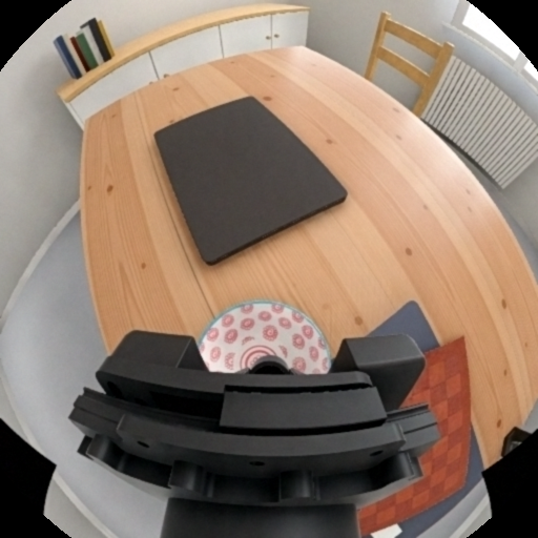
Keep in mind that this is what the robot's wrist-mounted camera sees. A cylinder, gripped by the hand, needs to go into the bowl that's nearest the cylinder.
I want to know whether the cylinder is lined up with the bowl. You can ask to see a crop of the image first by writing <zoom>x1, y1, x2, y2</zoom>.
<zoom>170, 210, 410, 450</zoom>
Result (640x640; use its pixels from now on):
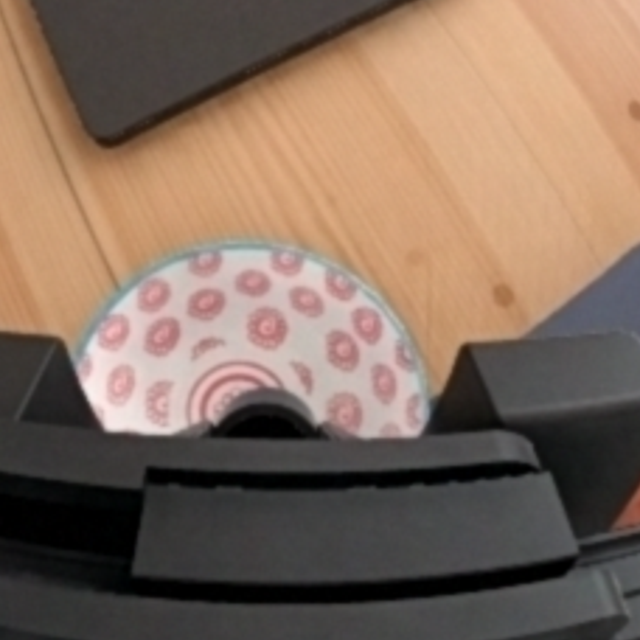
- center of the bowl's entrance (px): (243, 424)
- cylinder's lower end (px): (266, 435)
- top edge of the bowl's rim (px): (244, 249)
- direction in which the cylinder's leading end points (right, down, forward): [0.02, 0.20, 0.98]
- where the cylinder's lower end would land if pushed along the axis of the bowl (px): (266, 426)
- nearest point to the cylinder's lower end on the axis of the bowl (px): (240, 433)
